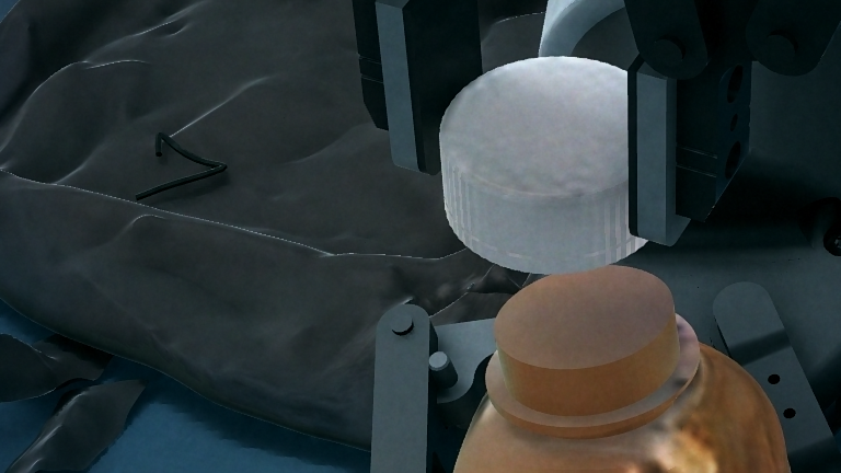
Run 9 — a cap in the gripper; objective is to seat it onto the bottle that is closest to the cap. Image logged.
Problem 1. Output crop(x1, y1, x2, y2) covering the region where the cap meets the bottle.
crop(360, 0, 820, 460)
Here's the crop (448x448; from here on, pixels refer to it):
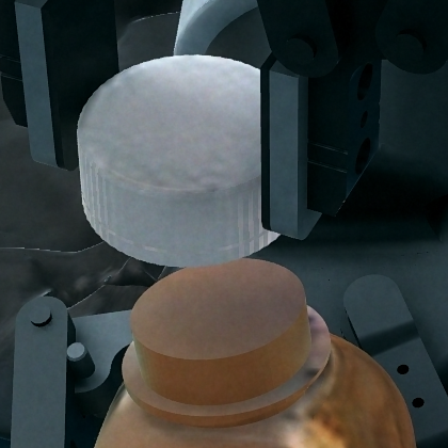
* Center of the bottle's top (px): (217, 307)
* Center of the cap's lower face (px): (191, 194)
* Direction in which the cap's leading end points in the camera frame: [0.07, 0.74, 0.67]
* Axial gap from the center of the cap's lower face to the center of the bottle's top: 23.0 mm
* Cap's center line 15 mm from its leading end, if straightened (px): (177, 121)
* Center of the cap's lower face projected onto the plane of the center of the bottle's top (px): (212, 300)

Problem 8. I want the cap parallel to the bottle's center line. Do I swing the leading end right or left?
Right

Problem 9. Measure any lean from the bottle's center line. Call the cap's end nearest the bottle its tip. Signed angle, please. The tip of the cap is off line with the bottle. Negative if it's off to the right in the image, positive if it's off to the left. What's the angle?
6°

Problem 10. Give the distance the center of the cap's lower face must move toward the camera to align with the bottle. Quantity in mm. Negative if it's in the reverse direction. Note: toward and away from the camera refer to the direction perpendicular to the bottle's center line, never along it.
2.4

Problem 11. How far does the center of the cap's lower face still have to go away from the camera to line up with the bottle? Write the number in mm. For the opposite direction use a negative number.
-2.4

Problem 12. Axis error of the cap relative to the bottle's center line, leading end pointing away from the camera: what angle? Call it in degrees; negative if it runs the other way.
11

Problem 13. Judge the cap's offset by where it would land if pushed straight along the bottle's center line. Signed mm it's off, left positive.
0.7 mm
